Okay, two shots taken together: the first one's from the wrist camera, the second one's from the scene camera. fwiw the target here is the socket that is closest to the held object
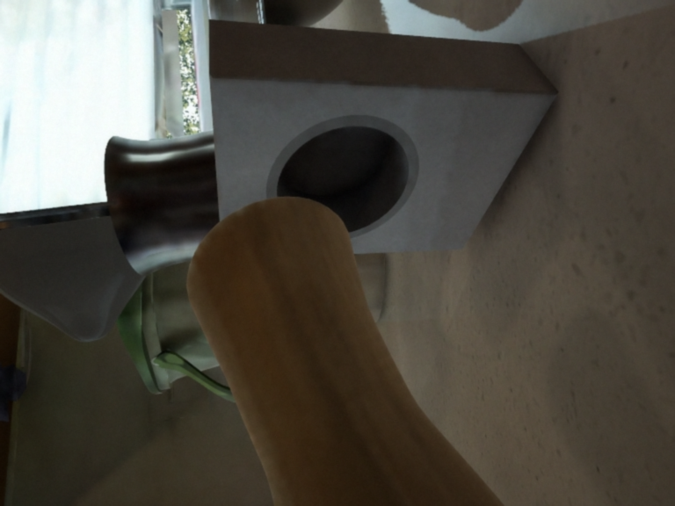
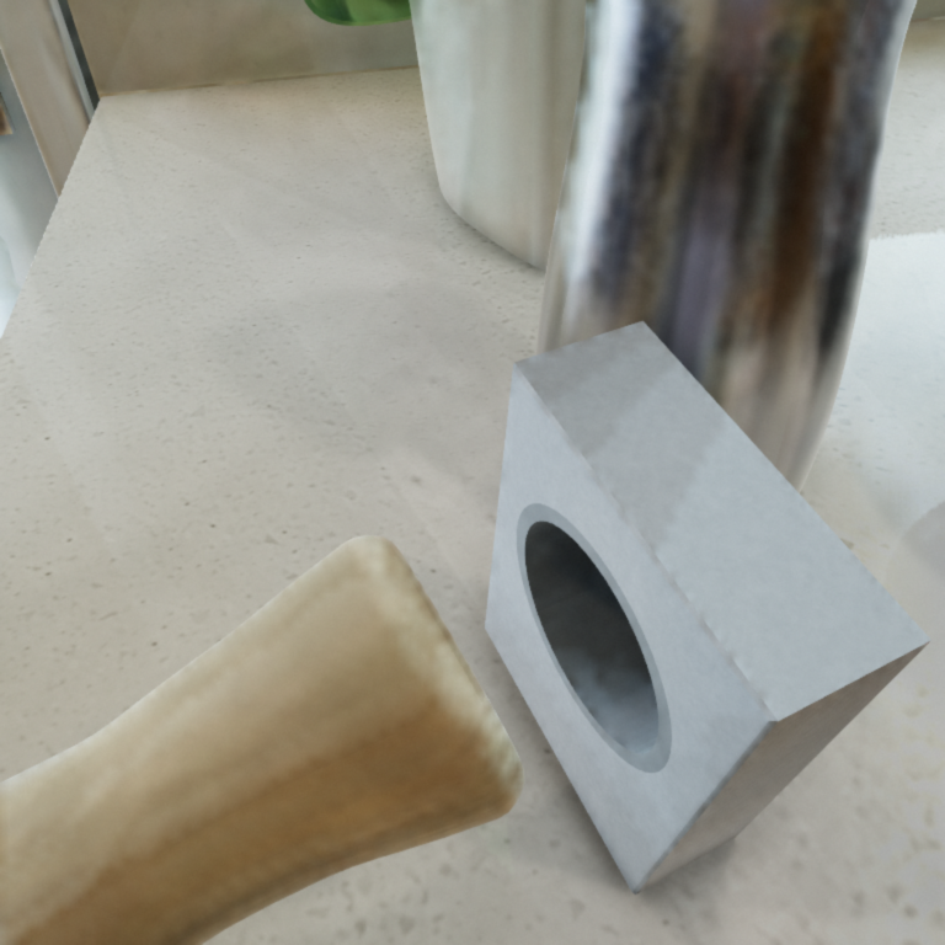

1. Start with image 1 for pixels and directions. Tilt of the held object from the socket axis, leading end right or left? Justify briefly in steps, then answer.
Leading end at [265, 255]
50 mm back along its center line: [347, 445]
If it were straight, that would be at [287, 466]
The difference has a component of 62.9 px right
At about 5.31 px/mm, that's 62.9 / 5.31 = 11.8 mm
Its back end leans asin(11.8 / 50) = 14° that way, so its leading end points left
So: left

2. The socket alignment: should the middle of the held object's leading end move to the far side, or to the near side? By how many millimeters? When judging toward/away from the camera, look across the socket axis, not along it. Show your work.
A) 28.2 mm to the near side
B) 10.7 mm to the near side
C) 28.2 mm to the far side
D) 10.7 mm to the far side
Image 1: leading end at [265, 255], socket at [343, 187]
Image 2: leading end at [457, 650], socket at [584, 635]
Let g be the gap along the axis, d the offset away from image 1's camera, and s the offset to the right in image 1
s ≈ -25.1 mm
In image 1 it looks 11.5 mm out along the axis: 0.72 g + 0.69 d + 0.09 s = 11.5
In image 2 it looks -5.5 mm across the axis (down is positive): -0.82 d + 0.57 s = -5.5
Solving: g = 29.4 mm, d = -10.7 mm
So: D
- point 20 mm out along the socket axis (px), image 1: [356, 235]
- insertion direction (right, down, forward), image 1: [-0.18, -0.79, 0.59]
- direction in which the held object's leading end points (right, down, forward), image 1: [-0.40, -0.72, 0.56]
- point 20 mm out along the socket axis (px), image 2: [489, 677]
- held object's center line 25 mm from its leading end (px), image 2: [309, 741]
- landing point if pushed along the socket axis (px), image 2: [624, 578]
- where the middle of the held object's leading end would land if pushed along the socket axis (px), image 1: [257, 176]

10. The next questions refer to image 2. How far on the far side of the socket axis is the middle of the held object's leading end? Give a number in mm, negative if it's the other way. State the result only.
-26.6

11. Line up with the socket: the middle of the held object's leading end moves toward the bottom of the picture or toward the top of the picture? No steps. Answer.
down

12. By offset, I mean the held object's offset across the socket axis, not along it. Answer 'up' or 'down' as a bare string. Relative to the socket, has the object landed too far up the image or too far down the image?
up
